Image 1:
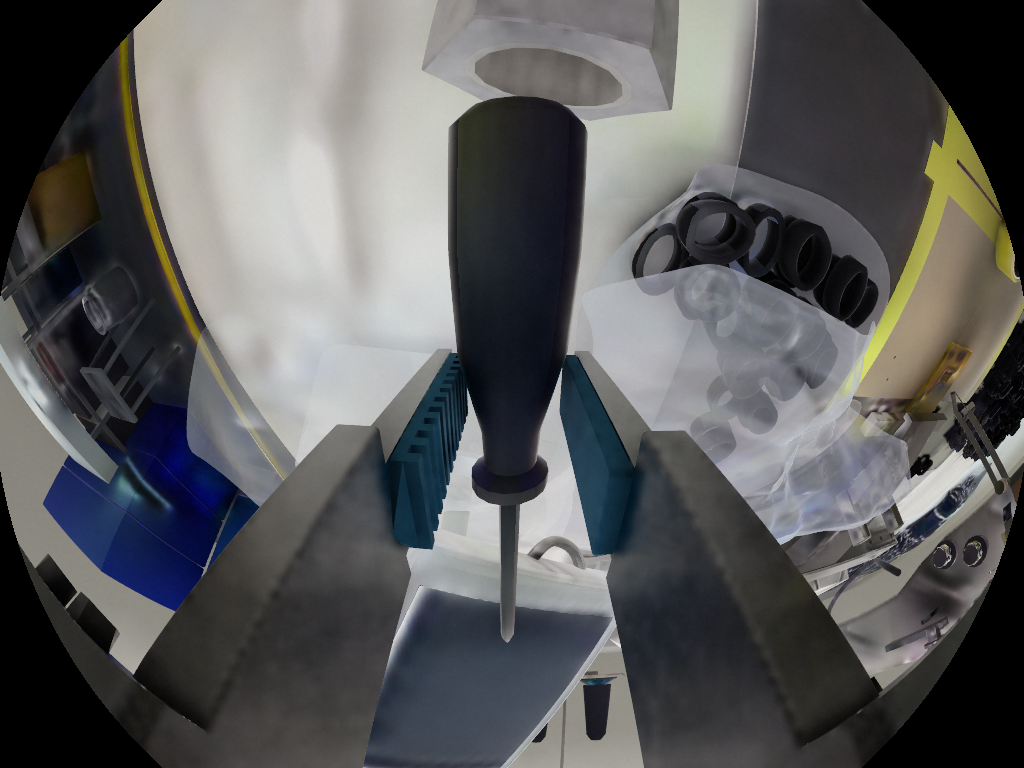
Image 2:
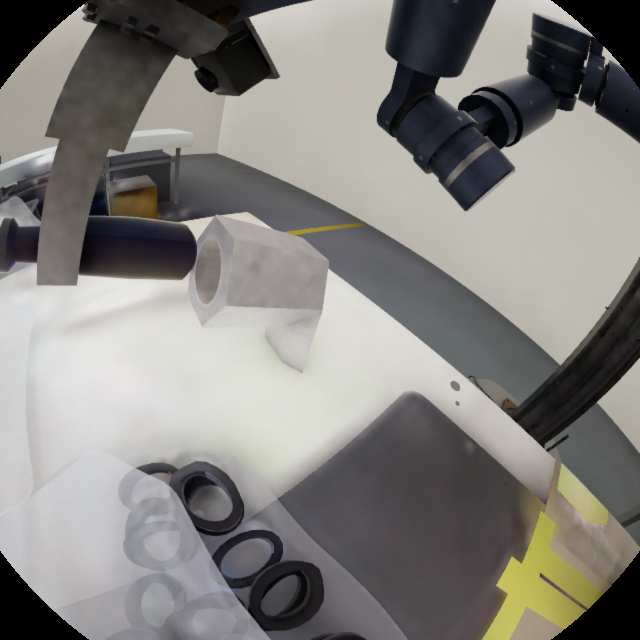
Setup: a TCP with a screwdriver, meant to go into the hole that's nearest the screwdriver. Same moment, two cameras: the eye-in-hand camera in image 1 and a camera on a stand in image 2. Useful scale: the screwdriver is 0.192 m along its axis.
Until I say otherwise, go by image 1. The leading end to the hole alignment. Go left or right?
Right
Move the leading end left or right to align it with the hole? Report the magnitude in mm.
Right, 5 mm
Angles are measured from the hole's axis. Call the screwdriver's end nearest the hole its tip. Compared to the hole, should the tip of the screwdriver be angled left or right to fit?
Right.
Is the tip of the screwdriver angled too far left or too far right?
Too far left
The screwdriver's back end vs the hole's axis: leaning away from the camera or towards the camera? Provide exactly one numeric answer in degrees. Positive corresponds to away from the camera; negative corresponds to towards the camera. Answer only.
-1
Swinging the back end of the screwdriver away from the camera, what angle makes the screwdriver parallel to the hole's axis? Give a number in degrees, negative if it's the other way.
+1
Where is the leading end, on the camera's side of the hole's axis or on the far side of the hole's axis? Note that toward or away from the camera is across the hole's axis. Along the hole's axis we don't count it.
Camera's side
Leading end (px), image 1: (521, 111)
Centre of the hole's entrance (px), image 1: (549, 80)
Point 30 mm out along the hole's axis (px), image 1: (531, 200)
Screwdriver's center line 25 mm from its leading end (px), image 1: (519, 224)
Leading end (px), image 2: (187, 253)
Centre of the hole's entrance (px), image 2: (206, 270)
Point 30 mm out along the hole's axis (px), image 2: (150, 265)
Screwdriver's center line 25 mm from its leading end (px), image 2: (140, 249)
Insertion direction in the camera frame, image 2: [0.66, 0.00, 0.75]
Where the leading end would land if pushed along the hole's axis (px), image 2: (207, 255)
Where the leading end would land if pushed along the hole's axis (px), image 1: (528, 66)
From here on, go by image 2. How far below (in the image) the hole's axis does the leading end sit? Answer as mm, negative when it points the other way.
-8
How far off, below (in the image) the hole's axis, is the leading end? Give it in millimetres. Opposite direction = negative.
-8
